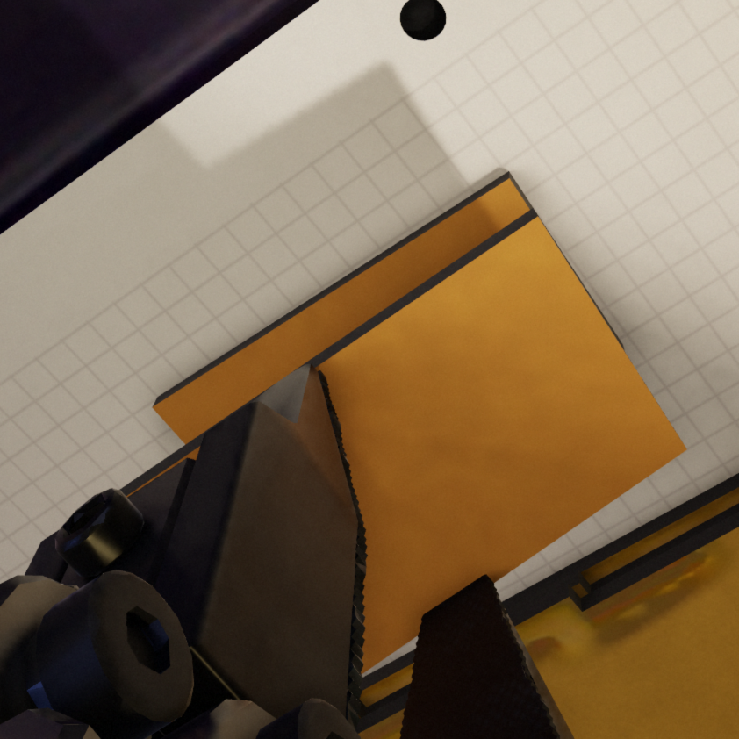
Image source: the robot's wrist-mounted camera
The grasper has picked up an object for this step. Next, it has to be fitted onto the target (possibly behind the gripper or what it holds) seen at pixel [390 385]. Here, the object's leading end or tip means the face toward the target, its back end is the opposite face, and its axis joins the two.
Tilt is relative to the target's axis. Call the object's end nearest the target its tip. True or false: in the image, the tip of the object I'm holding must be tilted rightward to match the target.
True

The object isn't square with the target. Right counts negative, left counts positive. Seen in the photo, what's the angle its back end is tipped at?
-6.3°

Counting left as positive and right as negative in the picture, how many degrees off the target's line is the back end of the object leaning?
-6.3°

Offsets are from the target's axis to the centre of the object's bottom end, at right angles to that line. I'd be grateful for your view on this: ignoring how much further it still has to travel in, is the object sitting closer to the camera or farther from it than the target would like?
closer

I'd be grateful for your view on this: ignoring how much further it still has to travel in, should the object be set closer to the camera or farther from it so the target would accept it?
farther

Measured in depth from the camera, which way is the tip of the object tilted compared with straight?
Away from the camera
